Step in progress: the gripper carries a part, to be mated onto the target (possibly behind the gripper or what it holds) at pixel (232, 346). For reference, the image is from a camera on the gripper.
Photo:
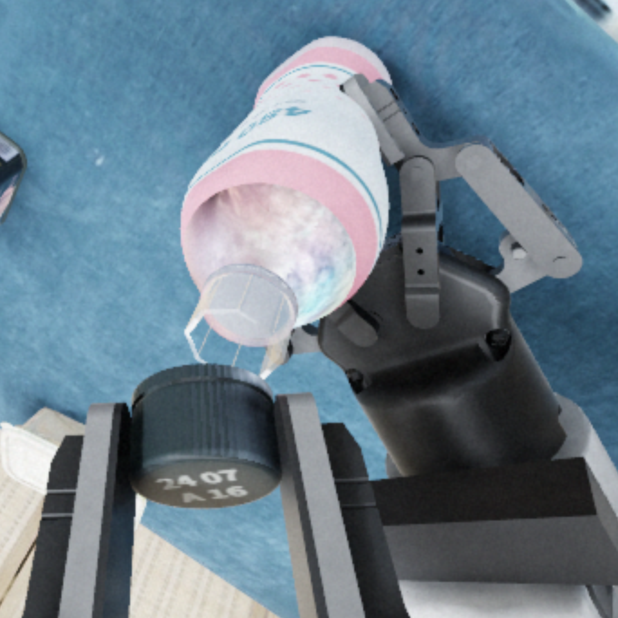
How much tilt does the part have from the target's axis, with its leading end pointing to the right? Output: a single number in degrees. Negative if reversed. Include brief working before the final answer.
Leading end at (201, 400)
10 mm back along its center line: (203, 444)
If it were straight, that would be at (187, 437)
The difference has a component of 17.9 px to the right
At about 4.89 px/mm, that's 17.9 / 4.89 = 3.7 mm
Its tail end leans asin(3.7 / 10) = 22° that way, so its leading end points to the left
So: -22

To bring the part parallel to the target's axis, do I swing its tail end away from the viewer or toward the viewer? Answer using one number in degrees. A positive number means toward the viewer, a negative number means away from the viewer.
6

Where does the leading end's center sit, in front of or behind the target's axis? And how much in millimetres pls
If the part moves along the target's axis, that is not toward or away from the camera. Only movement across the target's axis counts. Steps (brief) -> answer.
Leading end at (201, 400), target at (232, 346)
Gap along the axis ≈ 19.4 mm
Pushed straight on, it lands at (225, 340)
Its miss has a component of 2.5 px toward the viewer
Scale that way ≈ 2.72 px/mm
Offset = 2.5 / 2.72 = 0.9 mm
So: 0.9 mm in front

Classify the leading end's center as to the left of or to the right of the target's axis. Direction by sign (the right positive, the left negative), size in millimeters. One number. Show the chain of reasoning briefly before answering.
Leading end at (201, 400), target at (232, 346)
Gap along the axis ≈ 19.4 mm
Pushed straight on, it lands at (225, 340)
Its miss has a component of 8.9 px to the left
Scale that way ≈ 4.02 px/mm
Offset = 8.9 / 4.02 = 2.2 mm
So: -2.2
